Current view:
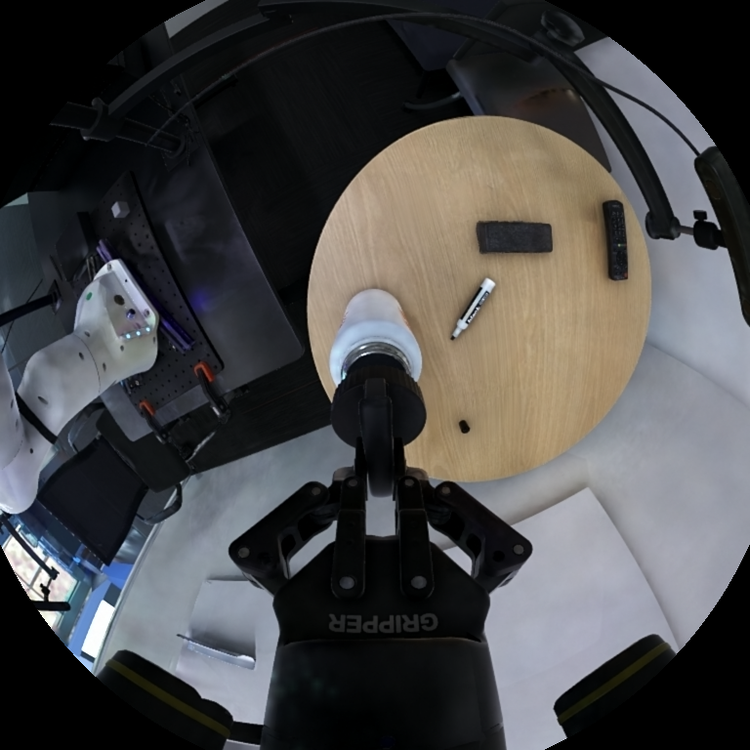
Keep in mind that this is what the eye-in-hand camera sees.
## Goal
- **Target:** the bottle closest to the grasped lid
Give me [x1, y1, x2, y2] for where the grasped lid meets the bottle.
[290, 300, 480, 490]
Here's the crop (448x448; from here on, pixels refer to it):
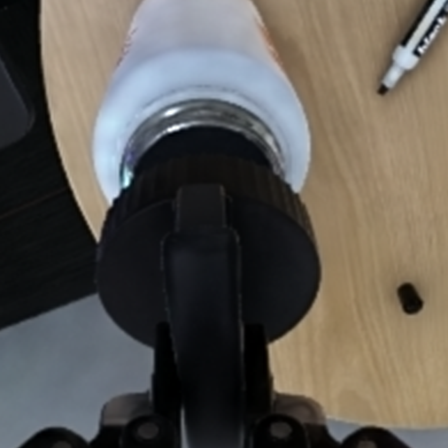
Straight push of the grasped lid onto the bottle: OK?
Not yet. Swing the grasped lid's rear end 7° towards the camera, pivoting on its leading end. Then guide it straight on.
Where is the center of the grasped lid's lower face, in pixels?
[207, 241]
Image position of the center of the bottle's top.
[203, 195]
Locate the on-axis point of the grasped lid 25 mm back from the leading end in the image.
[208, 294]
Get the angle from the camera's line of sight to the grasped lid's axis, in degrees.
39
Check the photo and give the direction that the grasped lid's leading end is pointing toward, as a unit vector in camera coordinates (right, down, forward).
[-0.01, -0.55, 0.83]
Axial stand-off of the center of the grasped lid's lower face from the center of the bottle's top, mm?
30.8 mm
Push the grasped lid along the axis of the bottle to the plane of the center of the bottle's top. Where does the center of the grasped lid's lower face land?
[204, 196]
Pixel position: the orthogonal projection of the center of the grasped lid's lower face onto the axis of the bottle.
[205, 239]
